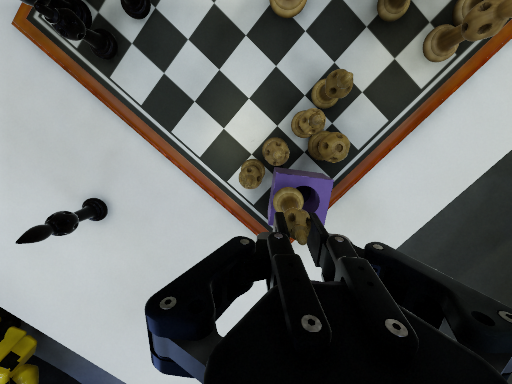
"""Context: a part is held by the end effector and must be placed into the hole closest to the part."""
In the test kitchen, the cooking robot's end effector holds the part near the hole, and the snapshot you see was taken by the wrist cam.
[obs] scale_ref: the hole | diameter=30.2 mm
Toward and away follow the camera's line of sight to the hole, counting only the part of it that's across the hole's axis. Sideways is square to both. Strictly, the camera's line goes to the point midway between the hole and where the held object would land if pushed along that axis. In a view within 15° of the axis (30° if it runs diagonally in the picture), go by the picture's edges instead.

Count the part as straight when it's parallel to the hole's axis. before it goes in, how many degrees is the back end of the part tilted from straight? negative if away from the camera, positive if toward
-7°
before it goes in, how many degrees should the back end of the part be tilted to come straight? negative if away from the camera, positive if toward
+7°
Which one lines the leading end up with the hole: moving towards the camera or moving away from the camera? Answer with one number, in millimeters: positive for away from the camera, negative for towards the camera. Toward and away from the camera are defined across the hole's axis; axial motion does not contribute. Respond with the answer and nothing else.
+9.1
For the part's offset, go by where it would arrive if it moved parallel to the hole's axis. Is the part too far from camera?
No
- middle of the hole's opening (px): (303, 201)
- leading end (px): (287, 200)
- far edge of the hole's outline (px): (309, 215)
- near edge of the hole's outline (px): (296, 187)
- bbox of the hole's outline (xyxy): [286, 185, 319, 217]
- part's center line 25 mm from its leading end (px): (292, 212)
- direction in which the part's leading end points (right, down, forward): [0.00, -0.34, 0.94]
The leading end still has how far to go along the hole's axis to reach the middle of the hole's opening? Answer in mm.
Can't tell exactly at this size: roughly 0 to 22 mm. A closer look would help.
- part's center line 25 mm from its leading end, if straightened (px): (290, 209)
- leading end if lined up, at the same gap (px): (304, 203)
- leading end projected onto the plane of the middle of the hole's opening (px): (287, 198)
